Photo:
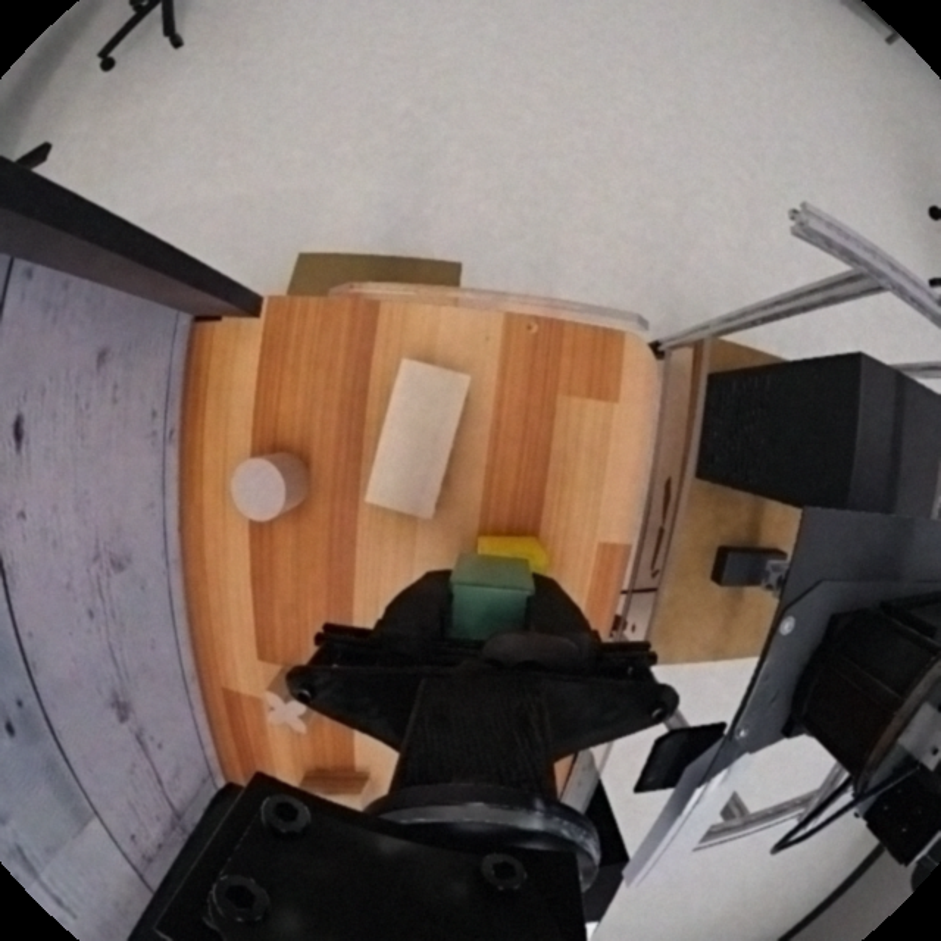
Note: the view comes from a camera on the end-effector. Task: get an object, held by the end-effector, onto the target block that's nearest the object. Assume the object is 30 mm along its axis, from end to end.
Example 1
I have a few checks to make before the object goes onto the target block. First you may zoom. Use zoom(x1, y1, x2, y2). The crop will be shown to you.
zoom(380, 520, 580, 720)
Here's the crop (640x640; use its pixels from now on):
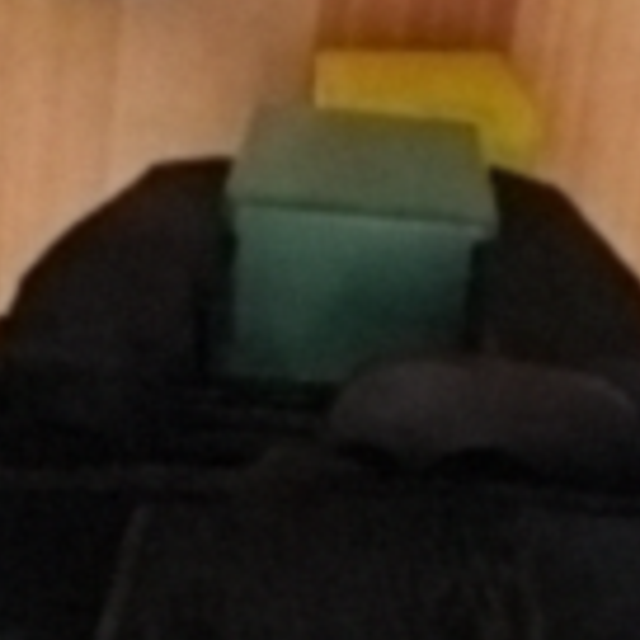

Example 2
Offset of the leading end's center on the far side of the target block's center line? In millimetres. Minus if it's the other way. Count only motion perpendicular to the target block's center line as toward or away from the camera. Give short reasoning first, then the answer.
Leading end at (354, 213), target block at (427, 214)
Gap along the axis ≈ 10.2 mm
Pushed straight on, it lands at (350, 183)
Its miss has a component of 47.1 px nearer to the camera
Scale that way ≈ 6.95 px/mm
Offset = 47.1 / 6.95 = 6.8 mm
Answer: -6.8

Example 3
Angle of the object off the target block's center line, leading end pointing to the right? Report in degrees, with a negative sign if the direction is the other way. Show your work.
Leading end at (354, 213)
20 mm back along its center line: (350, 285)
If it were straight, that would be at (364, 282)
The difference has a component of 15.2 px to the left
At about 9.13 px/mm, that's 15.2 / 9.13 = 1.7 mm
Its tail end leans asin(1.7 / 20) = 5° that way, so its leading end points to the right
Answer: 5

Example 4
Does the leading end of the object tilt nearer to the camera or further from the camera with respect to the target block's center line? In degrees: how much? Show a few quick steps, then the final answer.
Leading end at (354, 213)
20 mm back along its center line: (350, 285)
If it were straight, that would be at (364, 282)
The difference has a component of 0.6 px further from the camera
At about 8.07 px/mm, that's 0.6 / 8.07 = 0.1 mm
Its tail end leans asin(0.1 / 20) = 0° that way
Answer: 0 deg

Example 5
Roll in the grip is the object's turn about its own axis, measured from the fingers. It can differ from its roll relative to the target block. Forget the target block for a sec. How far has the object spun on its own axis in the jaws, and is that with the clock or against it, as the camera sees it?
3 degrees with the clock

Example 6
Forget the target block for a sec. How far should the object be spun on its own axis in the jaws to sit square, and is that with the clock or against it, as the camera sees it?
3 degrees against the clock

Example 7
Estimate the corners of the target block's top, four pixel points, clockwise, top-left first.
(322, 112), (542, 113), (526, 307), (315, 308)

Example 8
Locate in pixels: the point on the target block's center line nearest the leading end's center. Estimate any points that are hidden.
(436, 245)
